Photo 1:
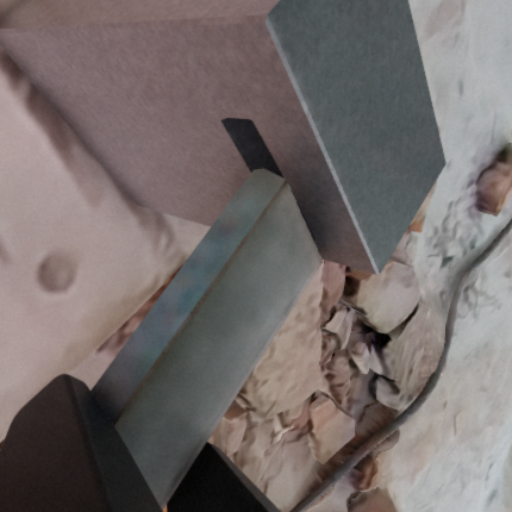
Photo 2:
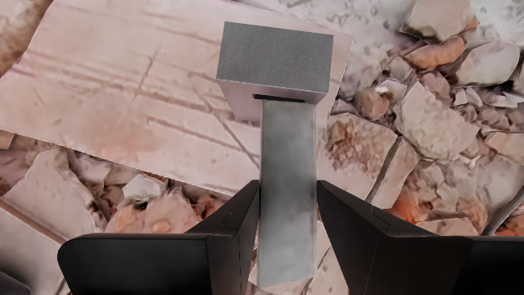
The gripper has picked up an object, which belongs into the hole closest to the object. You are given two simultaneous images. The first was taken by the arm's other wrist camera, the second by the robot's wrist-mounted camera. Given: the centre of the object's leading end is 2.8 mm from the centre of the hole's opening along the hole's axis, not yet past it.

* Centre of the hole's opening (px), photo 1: (272, 184)
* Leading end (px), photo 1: (293, 217)
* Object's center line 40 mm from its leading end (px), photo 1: (166, 402)
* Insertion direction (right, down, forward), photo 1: [0.54, -0.77, 0.34]
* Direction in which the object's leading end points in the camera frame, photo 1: [0.55, -0.81, 0.20]
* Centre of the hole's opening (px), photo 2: (279, 99)
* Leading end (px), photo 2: (288, 102)
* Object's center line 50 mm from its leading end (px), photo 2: (287, 192)
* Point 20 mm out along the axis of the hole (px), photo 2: (275, 133)
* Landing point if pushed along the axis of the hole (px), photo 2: (288, 97)
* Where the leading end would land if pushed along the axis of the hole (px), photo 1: (301, 205)
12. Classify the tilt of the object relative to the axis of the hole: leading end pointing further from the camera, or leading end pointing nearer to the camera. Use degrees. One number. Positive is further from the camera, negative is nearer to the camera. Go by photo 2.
-6
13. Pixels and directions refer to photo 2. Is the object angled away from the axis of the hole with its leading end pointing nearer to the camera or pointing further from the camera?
Nearer
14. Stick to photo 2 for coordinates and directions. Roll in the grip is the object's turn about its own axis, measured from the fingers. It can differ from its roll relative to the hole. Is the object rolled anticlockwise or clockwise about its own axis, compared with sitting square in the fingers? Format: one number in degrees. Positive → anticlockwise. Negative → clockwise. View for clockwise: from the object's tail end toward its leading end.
-15
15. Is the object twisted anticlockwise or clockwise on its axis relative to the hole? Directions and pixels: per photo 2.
Clockwise
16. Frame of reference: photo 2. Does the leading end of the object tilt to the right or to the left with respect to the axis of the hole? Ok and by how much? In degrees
Left, 6 degrees
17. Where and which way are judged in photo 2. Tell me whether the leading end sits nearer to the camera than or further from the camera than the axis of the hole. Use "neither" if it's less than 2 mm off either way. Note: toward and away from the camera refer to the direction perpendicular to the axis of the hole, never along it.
Nearer
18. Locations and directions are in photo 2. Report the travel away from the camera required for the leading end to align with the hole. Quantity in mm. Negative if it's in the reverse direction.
4.4
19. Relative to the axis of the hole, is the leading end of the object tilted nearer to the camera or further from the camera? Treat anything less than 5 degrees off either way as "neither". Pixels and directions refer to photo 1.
Nearer
